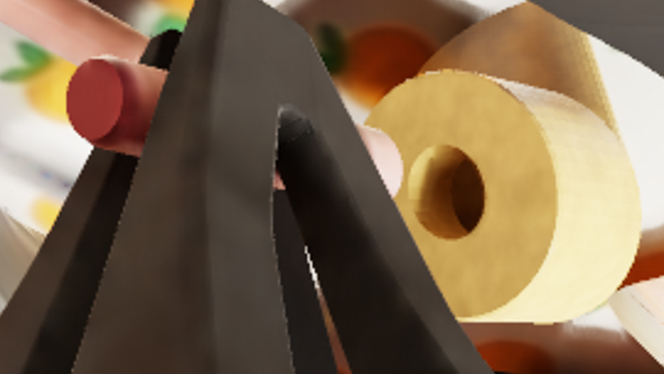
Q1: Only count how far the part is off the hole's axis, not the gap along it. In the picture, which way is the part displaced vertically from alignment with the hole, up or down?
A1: Up
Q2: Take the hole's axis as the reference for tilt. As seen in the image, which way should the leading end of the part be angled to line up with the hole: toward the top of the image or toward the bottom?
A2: top
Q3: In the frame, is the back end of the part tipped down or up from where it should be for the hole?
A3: up
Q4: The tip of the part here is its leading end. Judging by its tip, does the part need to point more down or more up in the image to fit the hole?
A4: up
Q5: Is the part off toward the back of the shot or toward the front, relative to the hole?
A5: Toward the front
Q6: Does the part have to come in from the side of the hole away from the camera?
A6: No
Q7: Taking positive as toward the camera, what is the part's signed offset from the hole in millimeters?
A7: +2.5 mm
